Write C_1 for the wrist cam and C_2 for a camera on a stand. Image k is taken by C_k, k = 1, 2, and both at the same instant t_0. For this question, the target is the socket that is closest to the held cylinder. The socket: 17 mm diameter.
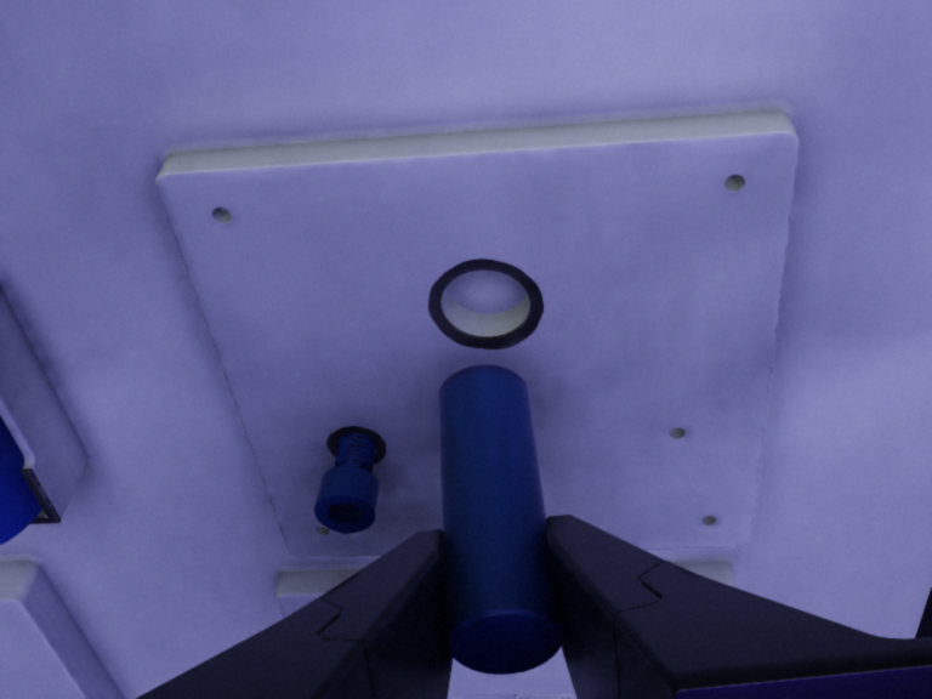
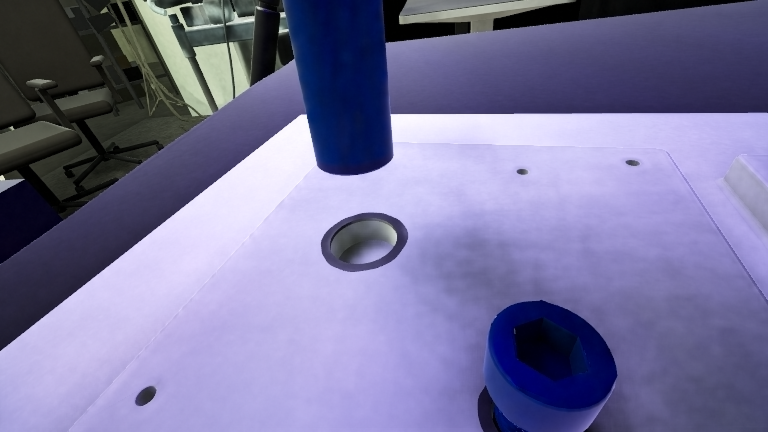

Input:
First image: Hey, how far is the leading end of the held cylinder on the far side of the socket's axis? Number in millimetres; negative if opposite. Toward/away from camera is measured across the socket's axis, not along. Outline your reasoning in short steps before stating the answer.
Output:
The first image: leading end at [483, 396], socket at [485, 305]
The second image: leading end at [355, 159], socket at [363, 239]
Let g be the gap along the axis, d the offset away from the first image's camera, and s the offset to the right in the first image
s ≈ 0.6 mm
In the first image it looks 15.8 mm out along the axis: 0.63 g + 0.78 d = 15.8
In the second image it looks 16.5 mm out along the axis: 0.76 g - 0.4 d + 0.52 s = 16.5
Solving: g = 22.4 mm, d = 2.1 mm
Final answer: 2.1
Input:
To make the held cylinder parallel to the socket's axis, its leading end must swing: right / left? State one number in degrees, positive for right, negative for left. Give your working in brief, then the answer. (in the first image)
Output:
Leading end at [483, 396]
30 mm back along its center line: [494, 533]
If it were straight, that would be at [475, 533]
The difference has a component of 19.7 px right
At about 6.53 px/mm, that's 19.7 / 6.53 = 3.0 mm
Its tail end leans asin(3.0 / 30) = 6° that way, so its leading end points left
Final answer: 6
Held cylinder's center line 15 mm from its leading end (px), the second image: [344, 84]
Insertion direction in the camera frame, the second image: [0.13, 0.78, 0.61]
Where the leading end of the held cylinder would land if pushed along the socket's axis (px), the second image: [371, 239]
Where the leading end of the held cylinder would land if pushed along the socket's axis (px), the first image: [488, 314]
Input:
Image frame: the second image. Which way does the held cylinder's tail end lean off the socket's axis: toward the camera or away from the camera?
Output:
Away
